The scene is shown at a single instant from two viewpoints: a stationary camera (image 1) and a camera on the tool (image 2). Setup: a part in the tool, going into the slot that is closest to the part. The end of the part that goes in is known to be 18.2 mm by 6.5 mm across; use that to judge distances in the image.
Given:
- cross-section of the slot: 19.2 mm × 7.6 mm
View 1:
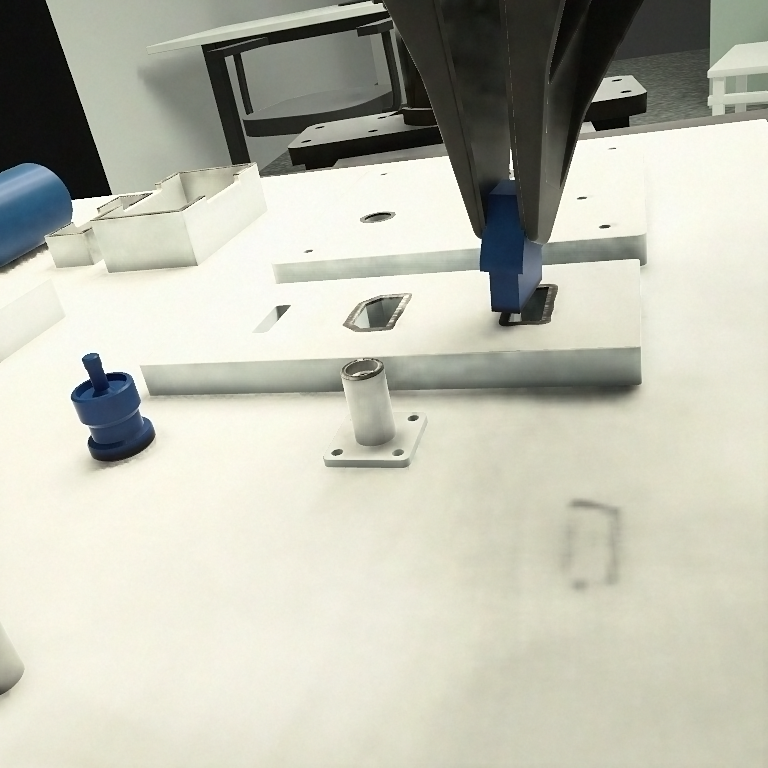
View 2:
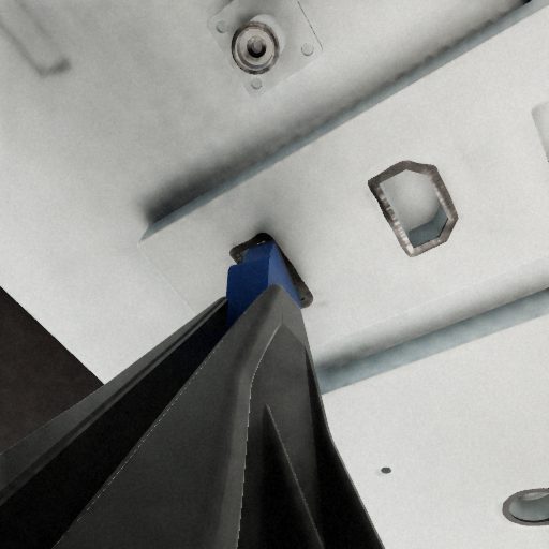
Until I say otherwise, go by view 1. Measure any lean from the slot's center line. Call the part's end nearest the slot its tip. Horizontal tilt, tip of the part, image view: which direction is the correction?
Right
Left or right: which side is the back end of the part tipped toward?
Right
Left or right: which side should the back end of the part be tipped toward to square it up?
Left
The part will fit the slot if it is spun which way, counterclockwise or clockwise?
counterclockwise
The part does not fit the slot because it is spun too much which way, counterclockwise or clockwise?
clockwise
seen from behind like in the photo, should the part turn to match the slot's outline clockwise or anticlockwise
anticlockwise
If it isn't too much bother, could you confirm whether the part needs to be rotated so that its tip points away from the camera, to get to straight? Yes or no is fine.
No
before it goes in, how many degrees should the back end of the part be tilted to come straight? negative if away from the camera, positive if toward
-3°
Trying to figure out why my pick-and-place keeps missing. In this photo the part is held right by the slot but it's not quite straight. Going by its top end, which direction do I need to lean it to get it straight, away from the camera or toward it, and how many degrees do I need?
Away from the camera, 3°
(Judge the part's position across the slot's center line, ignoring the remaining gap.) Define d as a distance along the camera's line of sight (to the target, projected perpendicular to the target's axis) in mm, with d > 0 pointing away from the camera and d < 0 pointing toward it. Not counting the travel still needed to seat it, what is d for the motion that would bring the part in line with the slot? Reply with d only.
1.0
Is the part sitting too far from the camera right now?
No
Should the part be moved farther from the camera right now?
Yes
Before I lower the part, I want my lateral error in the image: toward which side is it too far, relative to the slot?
The left.
